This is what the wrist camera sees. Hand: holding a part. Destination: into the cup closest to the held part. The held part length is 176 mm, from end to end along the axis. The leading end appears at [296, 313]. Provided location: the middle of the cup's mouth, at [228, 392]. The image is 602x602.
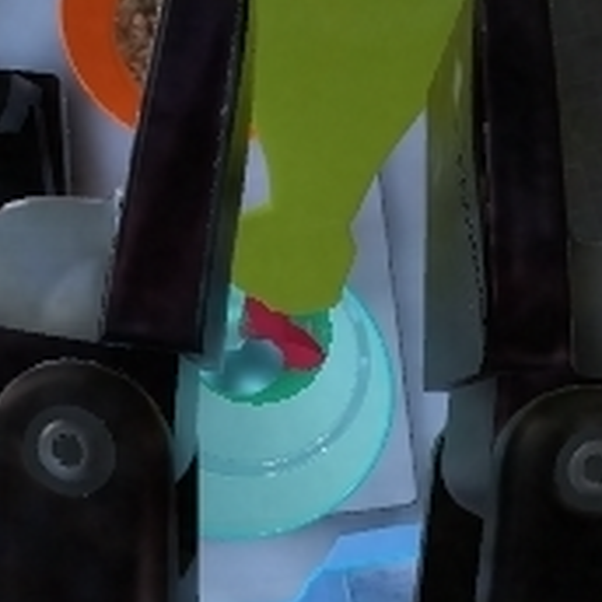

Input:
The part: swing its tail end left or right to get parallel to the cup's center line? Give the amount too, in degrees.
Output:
left, 3°
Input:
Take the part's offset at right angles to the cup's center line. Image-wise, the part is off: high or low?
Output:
High
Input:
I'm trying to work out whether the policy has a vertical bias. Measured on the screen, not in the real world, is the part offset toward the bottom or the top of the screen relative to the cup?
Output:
Top
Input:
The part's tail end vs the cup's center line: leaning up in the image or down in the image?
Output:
up
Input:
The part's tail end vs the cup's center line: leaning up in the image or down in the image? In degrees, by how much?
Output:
up, 17°
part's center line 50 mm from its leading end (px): [308, 264]
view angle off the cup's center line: 12°
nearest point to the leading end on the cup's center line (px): [226, 397]
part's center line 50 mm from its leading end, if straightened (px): [296, 338]
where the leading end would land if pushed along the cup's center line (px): [296, 311]
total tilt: 17°
